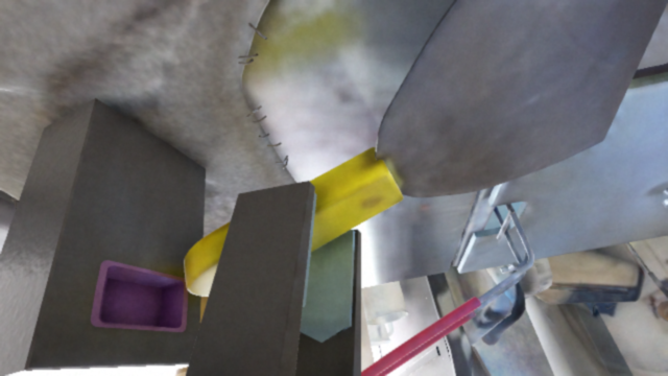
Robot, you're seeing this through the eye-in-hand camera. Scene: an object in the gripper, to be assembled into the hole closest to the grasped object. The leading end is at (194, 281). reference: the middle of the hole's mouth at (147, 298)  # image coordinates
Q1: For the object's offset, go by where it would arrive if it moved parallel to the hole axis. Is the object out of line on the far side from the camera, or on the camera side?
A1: On the far side from the camera, 22.9 mm.

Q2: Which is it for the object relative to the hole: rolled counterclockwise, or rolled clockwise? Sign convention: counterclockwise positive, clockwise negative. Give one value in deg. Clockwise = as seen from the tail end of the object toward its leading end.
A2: -1

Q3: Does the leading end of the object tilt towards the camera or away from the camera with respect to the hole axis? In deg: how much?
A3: towards, 6°

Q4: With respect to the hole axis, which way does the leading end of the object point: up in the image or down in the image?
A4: down
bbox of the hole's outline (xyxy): [97, 264, 184, 328]
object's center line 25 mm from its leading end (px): (242, 255)
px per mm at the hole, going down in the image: 2.8
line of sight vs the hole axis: 41°
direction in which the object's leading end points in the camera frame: [-0.86, 0.48, 0.16]
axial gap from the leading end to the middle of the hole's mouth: 0.15 cm
